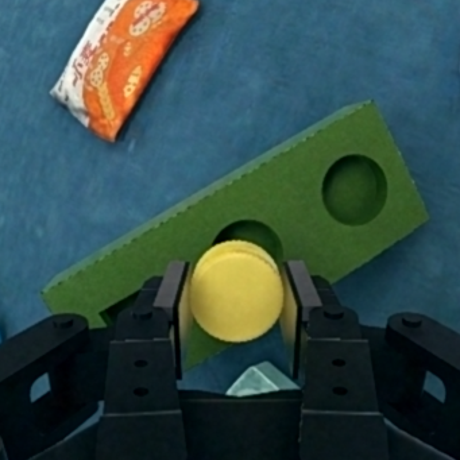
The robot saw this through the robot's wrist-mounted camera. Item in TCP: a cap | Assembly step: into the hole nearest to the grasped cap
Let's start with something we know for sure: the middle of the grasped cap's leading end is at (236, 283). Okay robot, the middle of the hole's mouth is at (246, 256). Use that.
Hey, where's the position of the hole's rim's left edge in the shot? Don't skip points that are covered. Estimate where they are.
(209, 257)
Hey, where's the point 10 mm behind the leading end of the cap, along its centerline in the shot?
(236, 290)
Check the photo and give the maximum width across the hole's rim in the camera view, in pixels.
75 px
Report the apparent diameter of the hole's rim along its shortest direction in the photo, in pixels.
72 px
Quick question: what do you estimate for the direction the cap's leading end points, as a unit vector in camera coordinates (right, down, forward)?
[0.04, -0.07, 1.00]
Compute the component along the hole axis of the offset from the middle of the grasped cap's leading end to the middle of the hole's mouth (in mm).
34 mm
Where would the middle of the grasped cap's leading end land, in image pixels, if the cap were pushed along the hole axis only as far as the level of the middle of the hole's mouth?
(223, 262)
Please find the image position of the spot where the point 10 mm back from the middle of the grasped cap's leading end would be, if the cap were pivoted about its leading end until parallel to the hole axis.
(240, 290)
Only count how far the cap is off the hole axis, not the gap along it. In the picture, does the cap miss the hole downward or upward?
It misses downward in the picture.
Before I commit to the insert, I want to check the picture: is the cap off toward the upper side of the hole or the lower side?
It's off toward the lower side in the picture.
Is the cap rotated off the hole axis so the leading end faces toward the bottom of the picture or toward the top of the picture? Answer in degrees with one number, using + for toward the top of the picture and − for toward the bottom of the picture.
0
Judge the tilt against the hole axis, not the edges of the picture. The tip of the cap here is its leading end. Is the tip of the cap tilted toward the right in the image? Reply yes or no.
yes
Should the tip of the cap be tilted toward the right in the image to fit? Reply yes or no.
no
